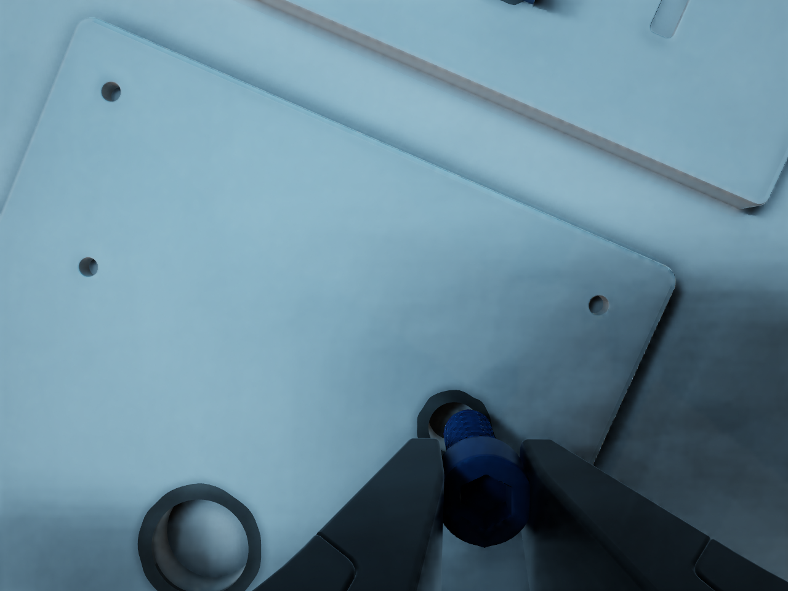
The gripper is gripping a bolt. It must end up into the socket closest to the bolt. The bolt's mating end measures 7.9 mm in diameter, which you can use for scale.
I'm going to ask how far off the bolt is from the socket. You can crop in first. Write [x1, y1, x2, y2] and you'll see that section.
[390, 320, 560, 490]
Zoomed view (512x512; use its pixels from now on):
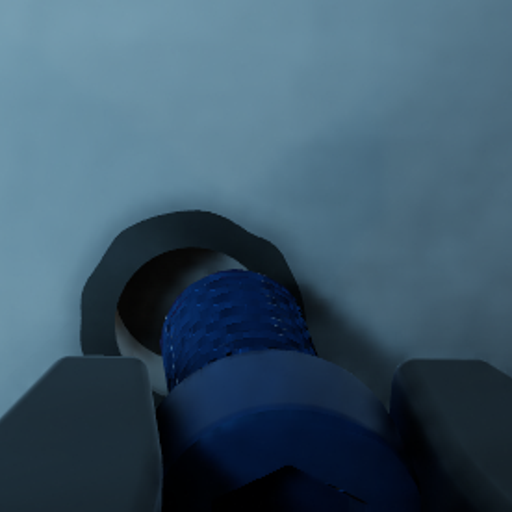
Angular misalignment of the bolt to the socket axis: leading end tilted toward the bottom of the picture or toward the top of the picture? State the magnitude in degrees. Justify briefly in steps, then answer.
Leading end at (233,337)
20 mm back along its center line: (269,477)
If it were straight, that would be at (255,435)
The difference has a component of 42.3 px toward the bottom of the picture
At about 21.76 px/mm, that's 42.3 / 21.76 = 1.9 mm
Its rear end leans asin(1.9 / 20) = 5° that way, so its leading end points toward the top of the picture
=> up, 5°
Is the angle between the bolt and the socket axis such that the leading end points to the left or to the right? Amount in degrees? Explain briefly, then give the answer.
Leading end at (233,337)
20 mm back along its center line: (269,477)
If it were straight, that would be at (255,435)
The difference has a component of 13.6 px to the right
At about 22.1 px/mm, that's 13.6 / 22.1 = 0.6 mm
Its rear end leans asin(0.6 / 20) = 2° that way, so its leading end points to the left
=> left, 2°
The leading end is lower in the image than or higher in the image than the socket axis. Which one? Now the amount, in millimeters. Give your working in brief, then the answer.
Leading end at (233,337), socket at (192,324)
Gap along the axis ≈ 5.7 mm
Pushed straight in, it lands at (228,314)
Its miss has a component of 10.1 px toward the top of the picture
Scale that way ≈ 17.54 px/mm
Offset = 10.1 / 17.54 = 0.6 mm
=> higher, 0.6 mm
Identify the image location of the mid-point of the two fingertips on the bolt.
(238,468)
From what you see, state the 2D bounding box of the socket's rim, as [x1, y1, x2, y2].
[115, 247, 269, 401]
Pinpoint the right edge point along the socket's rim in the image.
(271,325)
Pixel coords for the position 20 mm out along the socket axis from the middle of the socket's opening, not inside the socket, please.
(206,415)
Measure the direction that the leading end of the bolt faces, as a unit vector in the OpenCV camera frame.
[0.01, -0.14, 0.99]
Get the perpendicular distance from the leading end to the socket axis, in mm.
2.1 mm
